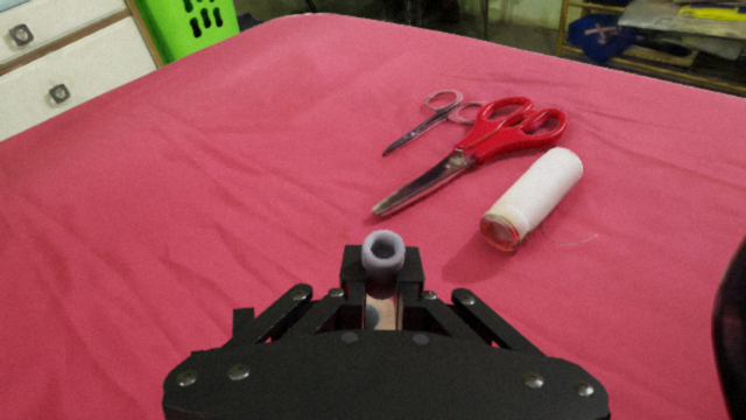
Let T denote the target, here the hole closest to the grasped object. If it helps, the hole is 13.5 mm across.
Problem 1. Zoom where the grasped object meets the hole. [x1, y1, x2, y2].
[300, 170, 490, 360]
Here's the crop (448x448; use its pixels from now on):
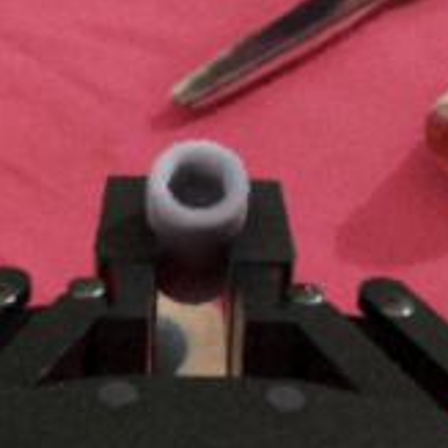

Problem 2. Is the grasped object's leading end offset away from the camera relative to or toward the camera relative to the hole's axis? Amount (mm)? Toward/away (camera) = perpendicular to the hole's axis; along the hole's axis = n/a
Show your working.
Lower end at x=191, y=265, hole at x=143, y=350
Gap along the axis ≈ 18.0 mm
Pushed straight in, it lands at x=207, y=347
Its miss has a component of 11.0 px toward the camera
Scale that way ≈ 5.35 px/mm
Offset = 11.0 / 5.35 = 2.1 mm
So: 2.1 mm toward

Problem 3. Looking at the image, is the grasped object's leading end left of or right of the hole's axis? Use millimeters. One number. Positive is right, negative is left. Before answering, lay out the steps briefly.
Lower end at x=191, y=265, hole at x=143, y=350
Gap along the axis ≈ 18.0 mm
Pushed straight in, it lands at x=207, y=347
Its miss has a component of 63.4 px right
Scale that way ≈ 6.78 px/mm
Offset = 63.4 / 6.78 = 9.4 mm
So: 9.4

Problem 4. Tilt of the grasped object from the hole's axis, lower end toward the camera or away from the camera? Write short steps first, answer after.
Lower end at x=191, y=265
20 mm back along its center line: x=197, y=199
If it were straight, that would be at x=171, y=159
The difference has a component of 37.3 px toward the camera
At about 5.46 px/mm, that's 37.3 / 5.46 = 6.8 mm
Its rear end leans asin(6.8 / 20) = 20° that way, so its lower end points away from the camera
So: away

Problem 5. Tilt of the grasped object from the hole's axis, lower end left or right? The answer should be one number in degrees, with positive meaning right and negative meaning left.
-5

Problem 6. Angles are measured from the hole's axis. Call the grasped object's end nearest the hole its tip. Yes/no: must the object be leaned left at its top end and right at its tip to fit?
yes

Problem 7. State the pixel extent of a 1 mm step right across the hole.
6.8

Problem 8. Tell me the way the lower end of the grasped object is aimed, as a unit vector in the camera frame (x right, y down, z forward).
[-0.02, 0.53, 0.85]

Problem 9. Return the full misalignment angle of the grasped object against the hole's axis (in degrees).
21
